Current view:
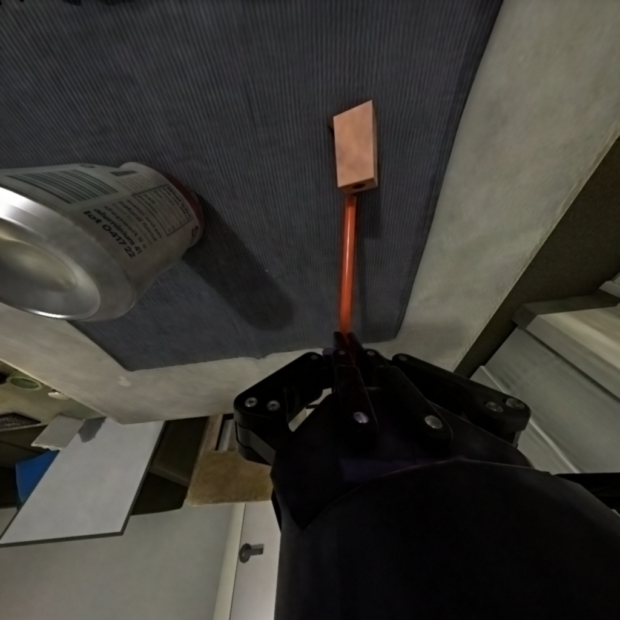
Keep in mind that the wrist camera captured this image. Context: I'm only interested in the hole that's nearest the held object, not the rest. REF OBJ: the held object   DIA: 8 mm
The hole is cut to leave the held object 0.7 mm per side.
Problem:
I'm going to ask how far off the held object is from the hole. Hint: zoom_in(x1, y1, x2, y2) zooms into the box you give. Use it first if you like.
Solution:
zoom_in(310, 160, 410, 260)
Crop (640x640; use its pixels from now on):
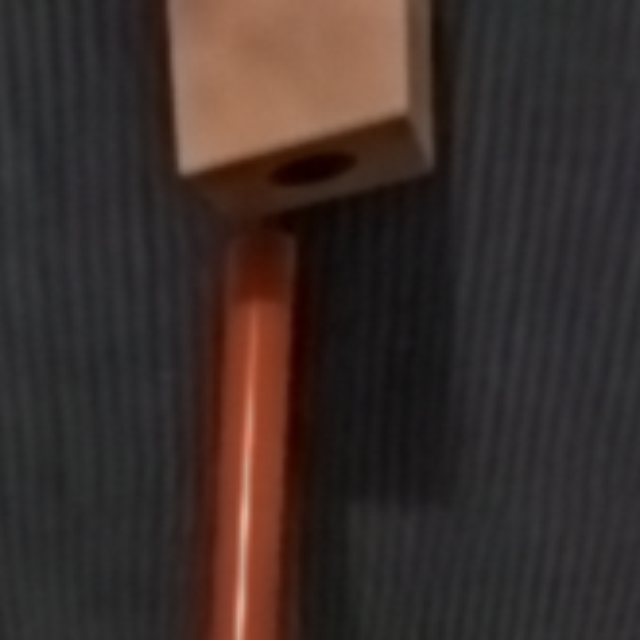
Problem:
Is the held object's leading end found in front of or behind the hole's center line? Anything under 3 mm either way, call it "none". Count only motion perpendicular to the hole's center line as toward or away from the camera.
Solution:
behind
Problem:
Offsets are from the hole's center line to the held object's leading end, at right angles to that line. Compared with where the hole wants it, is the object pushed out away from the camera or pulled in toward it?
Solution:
Pushed out
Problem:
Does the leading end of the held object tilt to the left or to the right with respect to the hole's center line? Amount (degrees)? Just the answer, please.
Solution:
right, 6°
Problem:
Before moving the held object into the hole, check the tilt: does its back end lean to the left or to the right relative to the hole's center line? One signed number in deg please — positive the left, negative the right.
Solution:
+6
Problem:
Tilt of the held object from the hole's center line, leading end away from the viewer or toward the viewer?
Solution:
away
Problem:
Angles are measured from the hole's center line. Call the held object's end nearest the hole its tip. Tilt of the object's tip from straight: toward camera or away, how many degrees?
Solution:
Away, 10°
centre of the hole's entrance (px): x=312, y=170
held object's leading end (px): x=261, y=244
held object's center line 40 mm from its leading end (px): x=245, y=575
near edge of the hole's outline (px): x=312, y=155
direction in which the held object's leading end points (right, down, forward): [0.03, -0.99, -0.12]
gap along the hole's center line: 1.3 mm
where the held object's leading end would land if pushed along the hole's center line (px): x=260, y=232
